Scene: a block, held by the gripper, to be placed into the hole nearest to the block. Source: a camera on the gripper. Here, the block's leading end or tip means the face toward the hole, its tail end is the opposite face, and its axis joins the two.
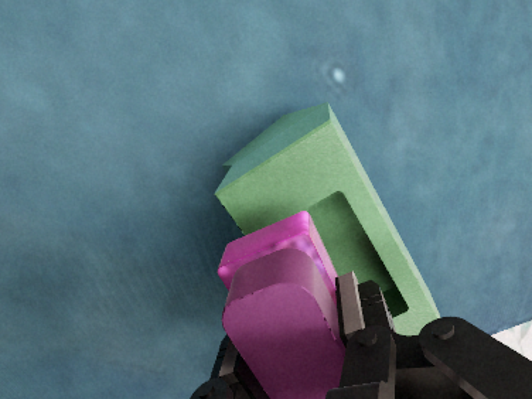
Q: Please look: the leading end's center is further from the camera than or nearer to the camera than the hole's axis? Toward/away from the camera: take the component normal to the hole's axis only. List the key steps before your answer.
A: Leading end at (302, 297), hole at (342, 272)
Gap along the axis ≈ 26.7 mm
Pushed straight in, it lands at (303, 265)
Its miss has a component of 7.7 px nearer to the camera
Scale that way ≈ 2.03 px/mm
Offset = 7.7 / 2.03 = 3.8 mm
=> Nearer
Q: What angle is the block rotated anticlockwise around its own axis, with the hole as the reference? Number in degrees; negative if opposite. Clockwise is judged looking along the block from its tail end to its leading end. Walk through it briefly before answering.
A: Across its leading end, its midline runs from (264, 312) to (341, 283)
Matched to the hole, that would run from (266, 315) to (339, 278)
So it's rolled about 7° clockwise
=> -7
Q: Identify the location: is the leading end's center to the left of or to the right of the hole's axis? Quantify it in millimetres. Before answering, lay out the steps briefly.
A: Leading end at (302, 297), hole at (342, 272)
Gap along the axis ≈ 26.7 mm
Pushed straight in, it lands at (303, 265)
Its miss has a component of 38.1 px to the left
Scale that way ≈ 2.3 px/mm
Offset = 38.1 / 2.3 = 16.6 mm
=> Left, 16.6 mm
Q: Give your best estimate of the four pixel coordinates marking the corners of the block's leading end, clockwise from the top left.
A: (224, 244), (307, 208), (370, 344), (297, 368)
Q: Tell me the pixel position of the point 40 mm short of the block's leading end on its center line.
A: (300, 368)
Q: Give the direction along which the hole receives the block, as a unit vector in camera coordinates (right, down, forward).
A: [0.06, -0.52, 0.85]
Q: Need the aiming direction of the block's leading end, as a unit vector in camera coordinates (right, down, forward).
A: [0.04, -0.53, 0.85]
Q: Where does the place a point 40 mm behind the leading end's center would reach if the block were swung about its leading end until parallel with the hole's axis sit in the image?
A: (298, 367)
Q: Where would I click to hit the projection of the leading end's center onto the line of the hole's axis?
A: (345, 305)
